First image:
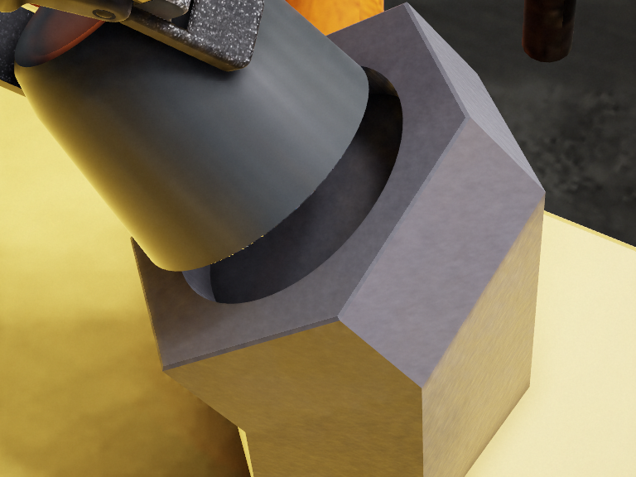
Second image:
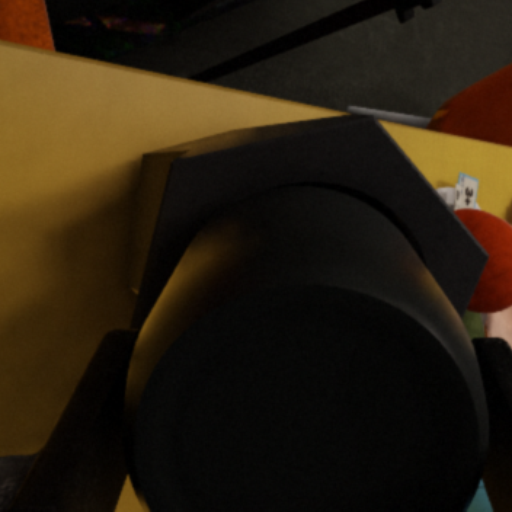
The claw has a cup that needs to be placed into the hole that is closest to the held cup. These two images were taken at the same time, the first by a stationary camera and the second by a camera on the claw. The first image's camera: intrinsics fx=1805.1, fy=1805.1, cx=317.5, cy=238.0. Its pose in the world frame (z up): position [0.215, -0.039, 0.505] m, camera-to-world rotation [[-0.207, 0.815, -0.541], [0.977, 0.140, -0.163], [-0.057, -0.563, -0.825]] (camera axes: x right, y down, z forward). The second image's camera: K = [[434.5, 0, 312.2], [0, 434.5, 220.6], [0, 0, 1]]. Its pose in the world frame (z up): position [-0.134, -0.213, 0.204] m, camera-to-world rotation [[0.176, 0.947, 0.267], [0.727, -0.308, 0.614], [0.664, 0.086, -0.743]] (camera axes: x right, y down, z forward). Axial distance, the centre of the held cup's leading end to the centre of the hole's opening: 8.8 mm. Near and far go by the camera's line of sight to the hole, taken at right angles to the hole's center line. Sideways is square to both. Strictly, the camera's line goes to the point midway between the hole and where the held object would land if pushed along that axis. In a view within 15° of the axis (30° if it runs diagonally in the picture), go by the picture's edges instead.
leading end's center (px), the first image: [256, 164]
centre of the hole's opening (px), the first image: [286, 181]
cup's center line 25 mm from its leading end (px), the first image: [198, 103]
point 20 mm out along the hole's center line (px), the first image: [239, 140]
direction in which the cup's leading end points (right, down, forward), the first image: [0.62, 0.65, 0.45]
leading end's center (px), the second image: [301, 311]
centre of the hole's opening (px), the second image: [311, 299]
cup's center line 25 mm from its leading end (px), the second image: [302, 341]
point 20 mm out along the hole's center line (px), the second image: [318, 328]
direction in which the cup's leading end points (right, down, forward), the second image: [-0.03, -0.11, 0.99]
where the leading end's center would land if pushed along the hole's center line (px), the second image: [299, 299]
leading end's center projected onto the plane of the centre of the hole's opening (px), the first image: [276, 181]

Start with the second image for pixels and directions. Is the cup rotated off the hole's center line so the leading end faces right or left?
right

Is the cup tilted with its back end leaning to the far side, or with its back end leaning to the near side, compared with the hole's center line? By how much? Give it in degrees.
9° to the near side

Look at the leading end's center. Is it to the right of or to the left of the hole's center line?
left

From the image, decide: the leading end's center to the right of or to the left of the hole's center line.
left

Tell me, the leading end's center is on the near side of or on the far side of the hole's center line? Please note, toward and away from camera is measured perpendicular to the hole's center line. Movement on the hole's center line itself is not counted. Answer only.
near side

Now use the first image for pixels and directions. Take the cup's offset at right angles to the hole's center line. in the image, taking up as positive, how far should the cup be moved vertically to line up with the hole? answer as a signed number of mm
+1.9 mm

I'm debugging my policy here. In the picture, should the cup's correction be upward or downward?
Upward
